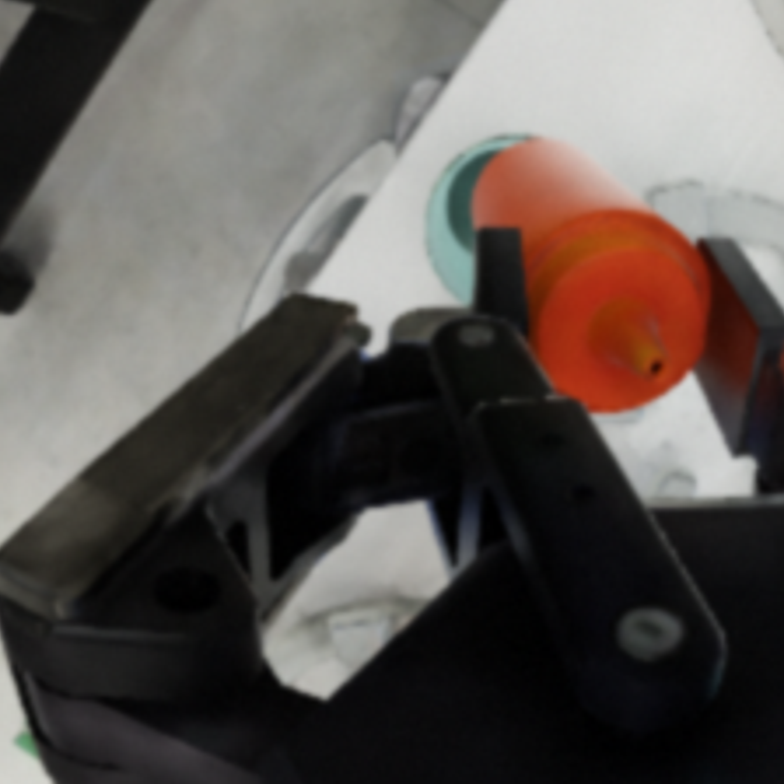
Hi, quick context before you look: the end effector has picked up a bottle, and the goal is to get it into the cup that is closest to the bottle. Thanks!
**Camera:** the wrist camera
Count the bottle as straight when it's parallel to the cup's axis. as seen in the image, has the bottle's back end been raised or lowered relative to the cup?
it's been lowered.

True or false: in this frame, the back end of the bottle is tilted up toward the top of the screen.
False

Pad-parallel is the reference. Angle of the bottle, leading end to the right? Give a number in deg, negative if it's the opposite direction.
-3

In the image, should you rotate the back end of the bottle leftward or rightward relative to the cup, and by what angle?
Leftward, 3°

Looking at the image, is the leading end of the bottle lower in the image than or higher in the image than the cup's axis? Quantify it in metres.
higher, 0.0059 m

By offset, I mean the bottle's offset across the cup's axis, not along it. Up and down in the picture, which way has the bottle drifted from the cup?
Up
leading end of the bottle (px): (540,206)
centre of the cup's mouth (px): (518,228)
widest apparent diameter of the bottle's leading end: 140 px
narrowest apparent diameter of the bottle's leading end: 134 px
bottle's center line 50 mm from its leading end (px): (576,260)
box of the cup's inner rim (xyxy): [428, 139, 607, 316]
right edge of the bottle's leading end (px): (609,205)
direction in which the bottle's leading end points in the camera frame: [-0.02, -0.16, 0.99]

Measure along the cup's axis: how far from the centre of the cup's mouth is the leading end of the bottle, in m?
Hard to tell when looking along the axis: about 0.0000 to 0.0230 m. A side view would settle it.
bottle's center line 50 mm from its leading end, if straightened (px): (563,229)
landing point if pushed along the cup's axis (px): (539,205)
